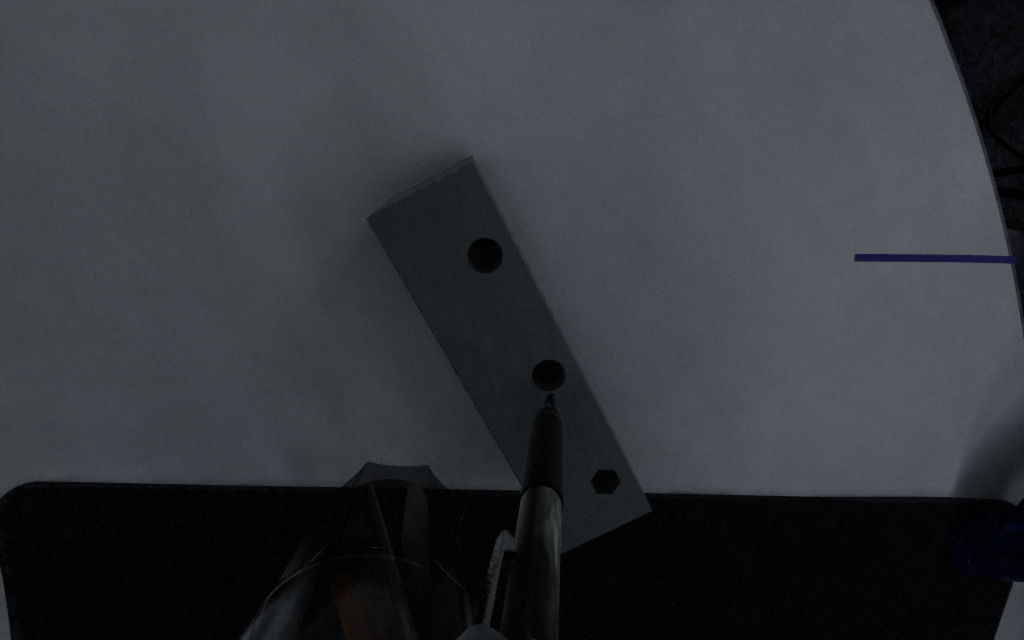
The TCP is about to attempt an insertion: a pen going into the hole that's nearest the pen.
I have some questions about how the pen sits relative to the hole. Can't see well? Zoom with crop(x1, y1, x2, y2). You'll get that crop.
crop(470, 330, 590, 450)
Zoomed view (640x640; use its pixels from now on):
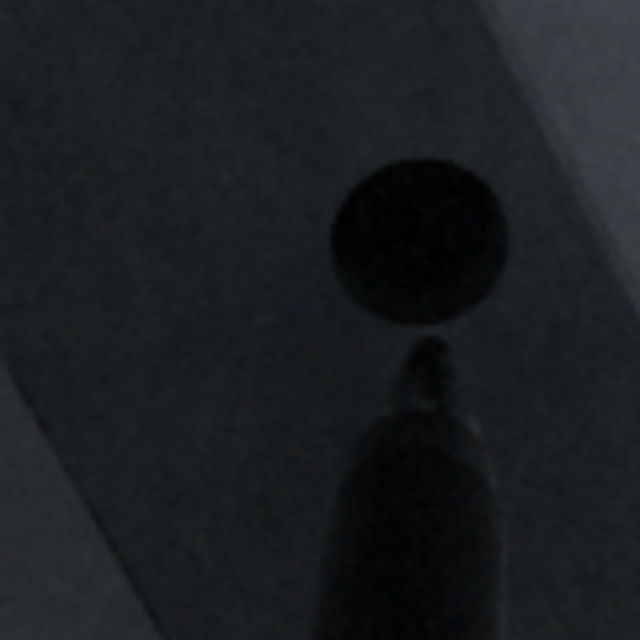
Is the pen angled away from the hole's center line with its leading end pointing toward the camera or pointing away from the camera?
Away
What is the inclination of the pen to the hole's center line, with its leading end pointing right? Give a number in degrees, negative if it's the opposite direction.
6
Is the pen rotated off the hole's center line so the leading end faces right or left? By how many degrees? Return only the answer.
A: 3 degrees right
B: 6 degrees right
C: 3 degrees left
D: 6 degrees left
B
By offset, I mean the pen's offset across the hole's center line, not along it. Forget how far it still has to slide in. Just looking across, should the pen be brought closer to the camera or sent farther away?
closer
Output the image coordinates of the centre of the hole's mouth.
(419, 242)
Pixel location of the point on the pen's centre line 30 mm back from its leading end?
(413, 549)
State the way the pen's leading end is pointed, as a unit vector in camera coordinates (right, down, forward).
[0.09, -0.19, 0.98]
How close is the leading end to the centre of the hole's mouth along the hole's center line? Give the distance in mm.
4 mm
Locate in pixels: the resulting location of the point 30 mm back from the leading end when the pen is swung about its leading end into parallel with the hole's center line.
(507, 606)
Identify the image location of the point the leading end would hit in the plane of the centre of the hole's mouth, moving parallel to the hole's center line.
(423, 327)
